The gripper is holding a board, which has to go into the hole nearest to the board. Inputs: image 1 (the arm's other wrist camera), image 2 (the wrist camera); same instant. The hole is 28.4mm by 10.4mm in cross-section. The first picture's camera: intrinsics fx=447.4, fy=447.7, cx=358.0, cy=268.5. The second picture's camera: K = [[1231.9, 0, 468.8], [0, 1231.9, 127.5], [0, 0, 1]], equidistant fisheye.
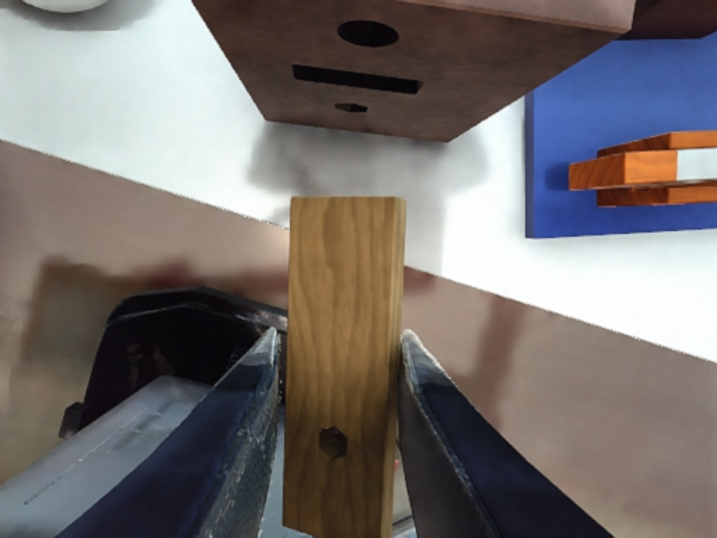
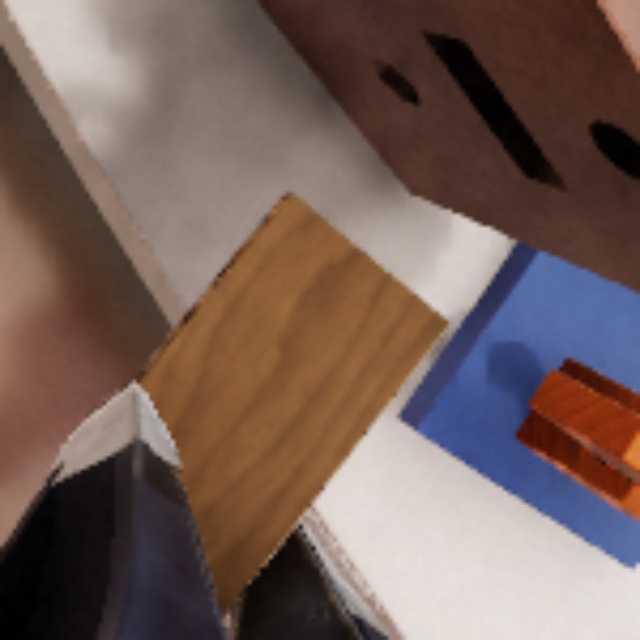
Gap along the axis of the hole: 25.7 mm
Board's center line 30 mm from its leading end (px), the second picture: (217, 446)
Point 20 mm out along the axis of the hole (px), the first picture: (348, 171)
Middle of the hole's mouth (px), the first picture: (357, 80)
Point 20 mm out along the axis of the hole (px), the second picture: (395, 224)
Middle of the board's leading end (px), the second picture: (365, 258)
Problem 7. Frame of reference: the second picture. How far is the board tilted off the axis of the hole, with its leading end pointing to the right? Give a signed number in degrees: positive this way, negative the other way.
-4
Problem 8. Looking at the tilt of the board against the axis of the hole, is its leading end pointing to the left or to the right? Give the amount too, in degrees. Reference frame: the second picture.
Left, 4 degrees
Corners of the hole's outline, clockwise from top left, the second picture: (418, 29), (464, 40), (571, 193), (524, 176)
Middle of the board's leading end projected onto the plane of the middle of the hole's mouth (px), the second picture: (496, 115)
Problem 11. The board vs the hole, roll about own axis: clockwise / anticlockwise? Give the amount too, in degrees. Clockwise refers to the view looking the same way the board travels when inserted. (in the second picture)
Anticlockwise, 27 degrees
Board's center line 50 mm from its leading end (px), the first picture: (340, 411)
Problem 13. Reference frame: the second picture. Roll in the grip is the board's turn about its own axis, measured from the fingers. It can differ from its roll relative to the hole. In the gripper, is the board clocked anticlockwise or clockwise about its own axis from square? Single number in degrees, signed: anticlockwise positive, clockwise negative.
+27
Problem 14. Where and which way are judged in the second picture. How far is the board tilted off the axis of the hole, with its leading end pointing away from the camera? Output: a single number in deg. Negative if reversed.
0
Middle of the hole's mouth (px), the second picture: (496, 113)
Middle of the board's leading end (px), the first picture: (347, 197)
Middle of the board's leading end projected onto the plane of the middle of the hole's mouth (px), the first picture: (359, 81)
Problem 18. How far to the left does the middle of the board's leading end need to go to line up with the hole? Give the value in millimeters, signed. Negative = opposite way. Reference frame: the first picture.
+0.4
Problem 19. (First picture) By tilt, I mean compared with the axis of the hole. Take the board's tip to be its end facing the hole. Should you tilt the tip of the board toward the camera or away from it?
toward
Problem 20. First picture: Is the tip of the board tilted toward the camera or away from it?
away
